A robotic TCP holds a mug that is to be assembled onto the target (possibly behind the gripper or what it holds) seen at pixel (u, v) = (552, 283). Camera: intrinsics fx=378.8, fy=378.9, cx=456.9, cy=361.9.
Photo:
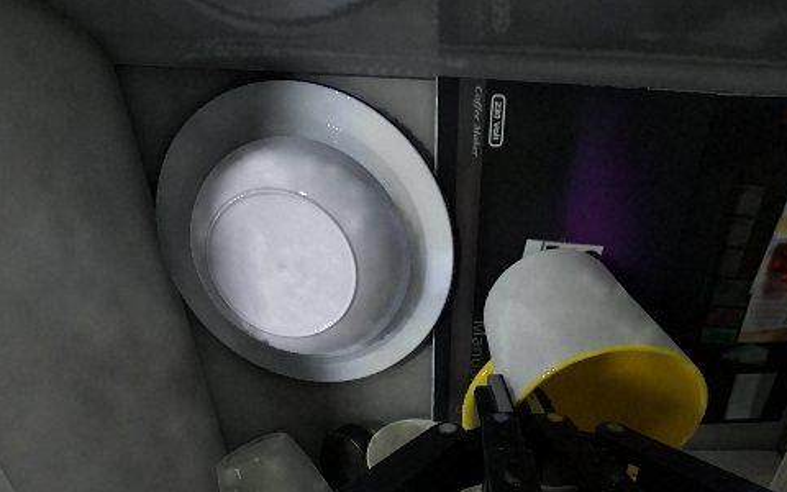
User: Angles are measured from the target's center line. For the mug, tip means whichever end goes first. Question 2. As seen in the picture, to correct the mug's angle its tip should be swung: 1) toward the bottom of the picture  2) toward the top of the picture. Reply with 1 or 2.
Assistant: 1
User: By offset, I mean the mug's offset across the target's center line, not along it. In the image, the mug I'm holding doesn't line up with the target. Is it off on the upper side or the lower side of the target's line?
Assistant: lower
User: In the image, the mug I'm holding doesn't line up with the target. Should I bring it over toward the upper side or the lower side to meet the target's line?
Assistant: upper
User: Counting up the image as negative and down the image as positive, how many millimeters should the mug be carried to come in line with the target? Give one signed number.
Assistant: -12.9 mm
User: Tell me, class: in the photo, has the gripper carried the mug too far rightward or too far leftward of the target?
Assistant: It has carried it too far leftward.
